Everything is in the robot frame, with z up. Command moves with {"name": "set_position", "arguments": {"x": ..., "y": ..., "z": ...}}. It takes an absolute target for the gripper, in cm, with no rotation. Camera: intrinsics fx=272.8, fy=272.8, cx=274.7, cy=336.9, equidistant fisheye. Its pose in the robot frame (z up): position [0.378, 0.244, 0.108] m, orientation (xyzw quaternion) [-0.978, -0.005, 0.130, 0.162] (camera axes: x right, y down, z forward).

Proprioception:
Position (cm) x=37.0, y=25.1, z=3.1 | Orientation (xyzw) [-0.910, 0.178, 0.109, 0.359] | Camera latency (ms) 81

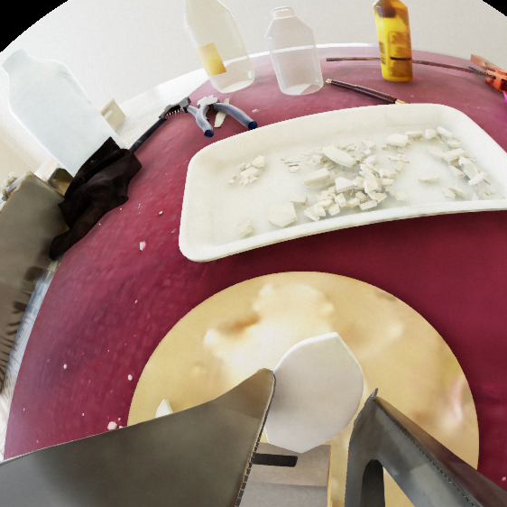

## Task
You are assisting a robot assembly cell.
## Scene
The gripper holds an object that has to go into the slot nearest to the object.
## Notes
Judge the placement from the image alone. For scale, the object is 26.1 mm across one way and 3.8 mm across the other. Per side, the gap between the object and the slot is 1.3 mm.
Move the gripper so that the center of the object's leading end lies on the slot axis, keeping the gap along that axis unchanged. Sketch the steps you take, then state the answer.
Now at x=37.0, y=25.1, z=3.1
Move by x=-1.1, y=0.1, z=-0.1
x: 37.0 - 1.1 = 35.9
y: 25.1 + 0.1 = 25.2
z: 3.1 - 0.1 = 3.0
Answer: {"name": "set_position", "arguments": {"x": 35.9, "y": 25.2, "z": 3.0}}
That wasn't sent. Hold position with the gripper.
{"name": "set_position", "arguments": {"x": 37.0, "y": 25.1, "z": 3.1}}
